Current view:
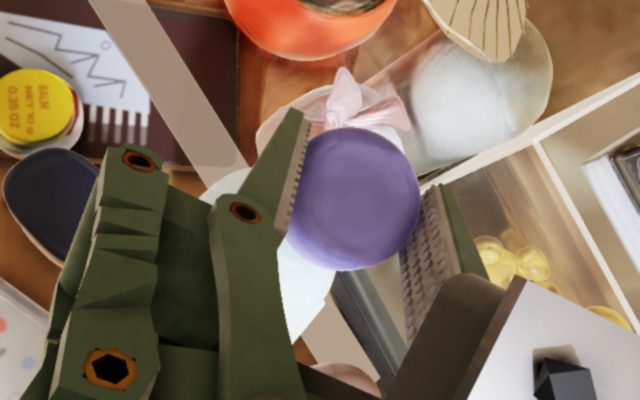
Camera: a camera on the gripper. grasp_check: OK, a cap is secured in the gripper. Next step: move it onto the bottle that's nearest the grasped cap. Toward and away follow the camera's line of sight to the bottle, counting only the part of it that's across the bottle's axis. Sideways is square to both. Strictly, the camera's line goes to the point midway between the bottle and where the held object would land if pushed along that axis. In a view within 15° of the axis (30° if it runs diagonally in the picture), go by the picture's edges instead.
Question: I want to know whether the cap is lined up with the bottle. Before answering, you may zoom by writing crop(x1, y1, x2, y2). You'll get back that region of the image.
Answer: crop(170, 90, 460, 380)
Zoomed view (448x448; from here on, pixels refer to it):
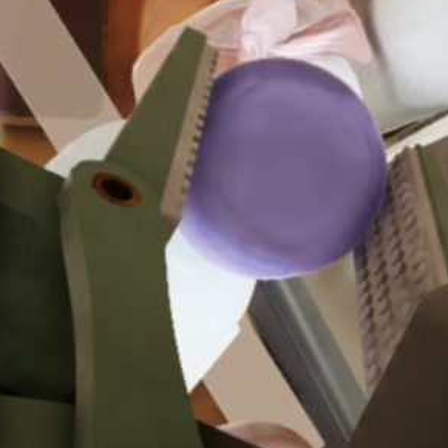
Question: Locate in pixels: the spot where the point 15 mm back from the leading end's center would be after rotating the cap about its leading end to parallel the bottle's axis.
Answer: (295, 157)
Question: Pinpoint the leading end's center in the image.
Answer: (264, 175)
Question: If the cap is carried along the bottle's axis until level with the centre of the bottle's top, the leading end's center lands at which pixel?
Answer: (216, 202)
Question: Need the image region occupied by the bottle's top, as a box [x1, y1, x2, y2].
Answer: [119, 129, 277, 292]
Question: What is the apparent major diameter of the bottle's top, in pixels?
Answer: 167 px
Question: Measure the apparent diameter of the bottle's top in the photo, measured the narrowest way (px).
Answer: 154 px
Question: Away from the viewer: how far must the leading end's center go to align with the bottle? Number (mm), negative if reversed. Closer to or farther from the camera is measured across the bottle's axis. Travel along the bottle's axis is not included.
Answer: -4.3
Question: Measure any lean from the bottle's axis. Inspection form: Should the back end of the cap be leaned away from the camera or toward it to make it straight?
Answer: The back end should be leaned 7° away from the camera.
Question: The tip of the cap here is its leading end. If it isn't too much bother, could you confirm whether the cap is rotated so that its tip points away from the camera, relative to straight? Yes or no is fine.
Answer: Yes
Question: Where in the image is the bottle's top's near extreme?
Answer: (130, 249)
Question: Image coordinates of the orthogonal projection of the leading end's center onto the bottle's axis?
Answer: (246, 183)
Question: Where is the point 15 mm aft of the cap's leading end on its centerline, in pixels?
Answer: (287, 162)
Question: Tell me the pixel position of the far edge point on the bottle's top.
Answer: (266, 172)
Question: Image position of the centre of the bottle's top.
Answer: (200, 209)
